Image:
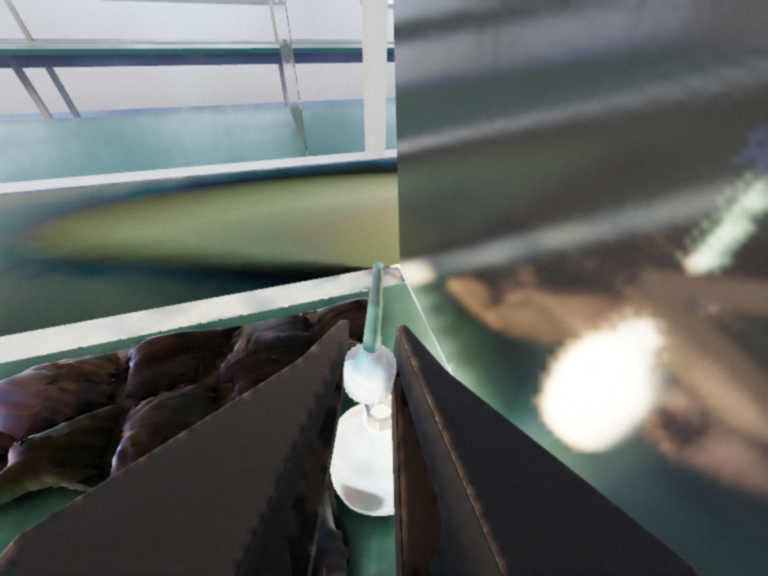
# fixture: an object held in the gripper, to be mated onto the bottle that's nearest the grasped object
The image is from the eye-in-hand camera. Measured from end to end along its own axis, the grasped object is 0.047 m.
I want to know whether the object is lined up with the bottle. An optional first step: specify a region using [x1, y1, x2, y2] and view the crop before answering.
[270, 260, 500, 490]
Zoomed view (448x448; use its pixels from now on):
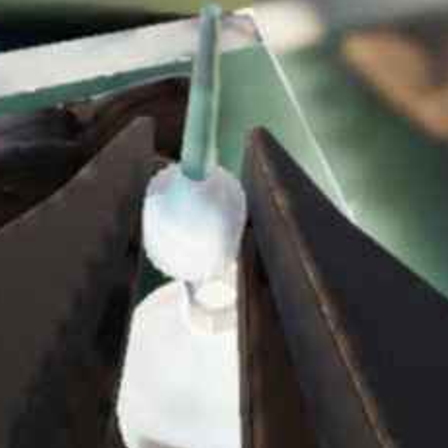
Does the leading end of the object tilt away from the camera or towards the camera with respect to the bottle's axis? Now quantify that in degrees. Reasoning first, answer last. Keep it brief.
If it were straight, the object would be seen about 31° from end-on
It's seen about 31° from end-on
Its rear end leans 31 - 31 = 0°
So: 0°
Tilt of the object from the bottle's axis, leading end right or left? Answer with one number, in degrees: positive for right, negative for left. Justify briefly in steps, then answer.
Leading end at (192, 235)
30 mm back along its center line: (202, 111)
If it were straight, that would be at (188, 109)
The difference has a component of 14.2 px right
At about 7.74 px/mm, that's 14.2 / 7.74 = 1.8 mm
Its rear end leans asin(1.8 / 30) = 3° that way, so its leading end points left
So: -3
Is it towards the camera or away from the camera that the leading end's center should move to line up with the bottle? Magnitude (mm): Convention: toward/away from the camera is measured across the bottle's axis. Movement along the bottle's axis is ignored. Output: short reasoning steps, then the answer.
Leading end at (192, 235), bottle at (216, 284)
Gap along the axis ≈ 20.7 mm
Pushed straight on, it lands at (194, 296)
Its miss has a component of 11.3 px towards the camera
Scale that way ≈ 5.12 px/mm
Offset = 11.3 / 5.12 = 2.2 mm
So: 2.2 mm away
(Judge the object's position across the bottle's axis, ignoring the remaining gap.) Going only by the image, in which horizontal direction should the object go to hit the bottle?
Rightward
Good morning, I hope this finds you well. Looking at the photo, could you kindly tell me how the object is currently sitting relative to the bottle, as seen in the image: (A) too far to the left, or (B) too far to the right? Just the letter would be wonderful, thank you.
A
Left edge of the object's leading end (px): (142, 234)
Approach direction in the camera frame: [-0.02, 0.75, 0.66]
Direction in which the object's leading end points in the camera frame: [-0.08, 0.74, 0.67]
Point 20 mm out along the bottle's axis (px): (217, 225)
